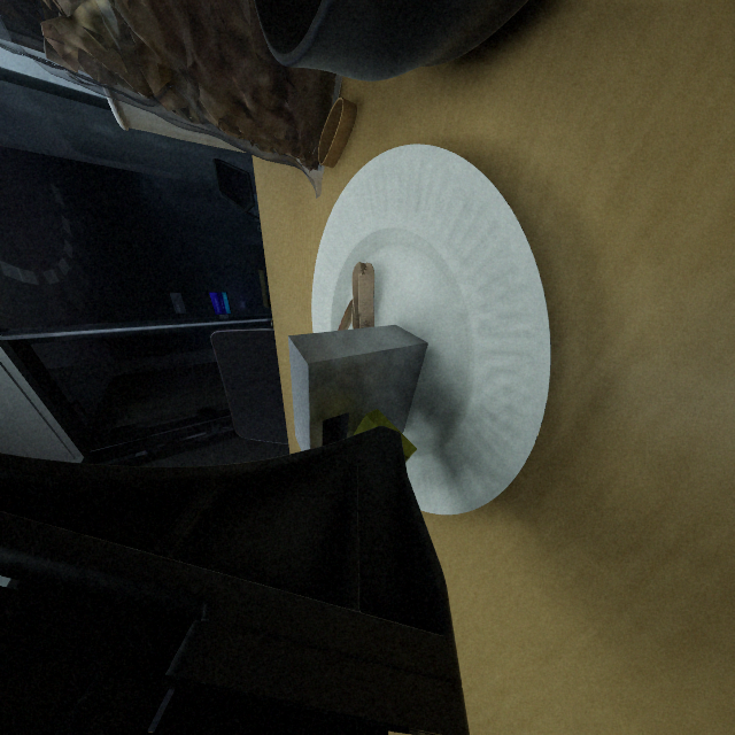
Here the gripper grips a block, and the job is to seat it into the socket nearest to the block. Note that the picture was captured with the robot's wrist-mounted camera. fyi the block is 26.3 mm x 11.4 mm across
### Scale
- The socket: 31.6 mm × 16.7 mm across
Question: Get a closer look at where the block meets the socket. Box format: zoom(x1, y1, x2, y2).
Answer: zoom(280, 350, 420, 490)
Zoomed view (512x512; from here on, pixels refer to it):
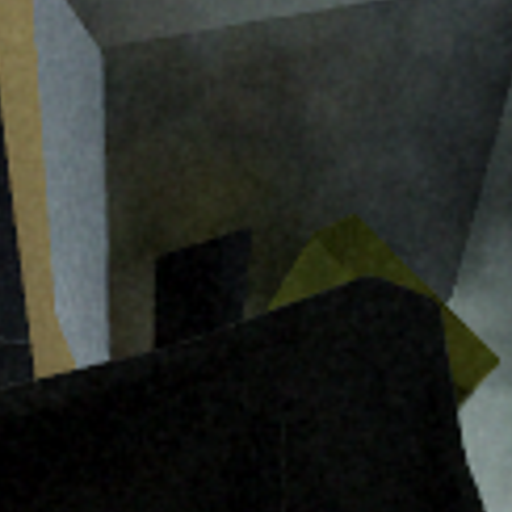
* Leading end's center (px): (301, 273)
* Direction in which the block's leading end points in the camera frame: [-0.66, -0.61, 0.43]
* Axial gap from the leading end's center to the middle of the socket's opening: 4.9 mm
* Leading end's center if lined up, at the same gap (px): (214, 333)
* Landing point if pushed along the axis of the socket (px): (287, 254)
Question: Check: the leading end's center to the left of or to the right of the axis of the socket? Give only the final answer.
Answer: Right
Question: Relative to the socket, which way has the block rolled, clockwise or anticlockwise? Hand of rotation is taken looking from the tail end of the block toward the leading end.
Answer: Clockwise
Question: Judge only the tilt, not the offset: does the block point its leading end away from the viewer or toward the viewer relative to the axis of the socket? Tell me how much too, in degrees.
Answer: Toward, 18°
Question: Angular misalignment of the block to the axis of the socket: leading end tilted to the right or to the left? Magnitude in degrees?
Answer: Left, 6°
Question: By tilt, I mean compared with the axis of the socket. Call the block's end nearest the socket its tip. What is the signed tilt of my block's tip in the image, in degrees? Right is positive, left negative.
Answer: -6°
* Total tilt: 19°
